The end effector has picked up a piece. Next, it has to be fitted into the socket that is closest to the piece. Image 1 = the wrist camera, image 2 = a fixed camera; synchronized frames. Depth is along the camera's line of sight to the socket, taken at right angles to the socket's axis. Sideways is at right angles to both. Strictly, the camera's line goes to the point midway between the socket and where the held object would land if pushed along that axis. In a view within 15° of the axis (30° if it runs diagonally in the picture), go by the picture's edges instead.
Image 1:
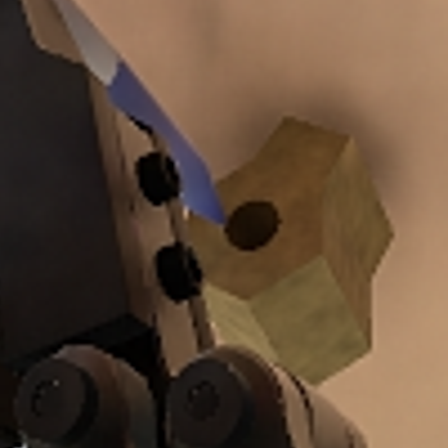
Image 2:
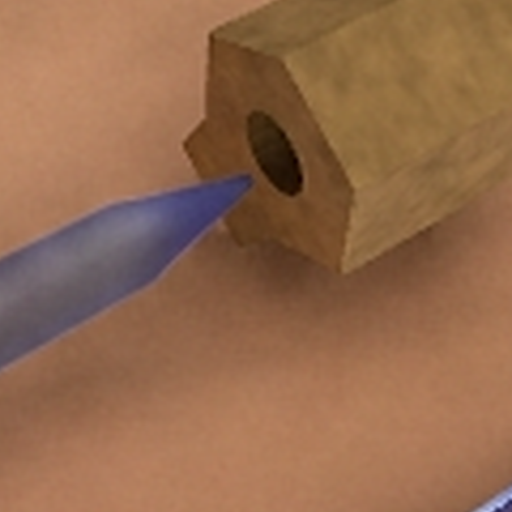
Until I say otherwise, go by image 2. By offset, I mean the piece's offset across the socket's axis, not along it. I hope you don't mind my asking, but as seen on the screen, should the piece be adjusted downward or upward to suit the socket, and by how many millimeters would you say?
Upward, 1.3 mm
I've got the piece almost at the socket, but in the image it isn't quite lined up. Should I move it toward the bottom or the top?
top
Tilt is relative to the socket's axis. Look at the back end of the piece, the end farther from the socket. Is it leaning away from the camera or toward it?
Toward it
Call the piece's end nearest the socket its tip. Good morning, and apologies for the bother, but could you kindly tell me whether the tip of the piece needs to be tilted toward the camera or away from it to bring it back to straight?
Toward
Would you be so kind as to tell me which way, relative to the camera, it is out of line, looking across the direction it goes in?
Toward the camera
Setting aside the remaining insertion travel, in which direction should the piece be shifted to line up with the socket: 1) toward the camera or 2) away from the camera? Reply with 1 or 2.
2
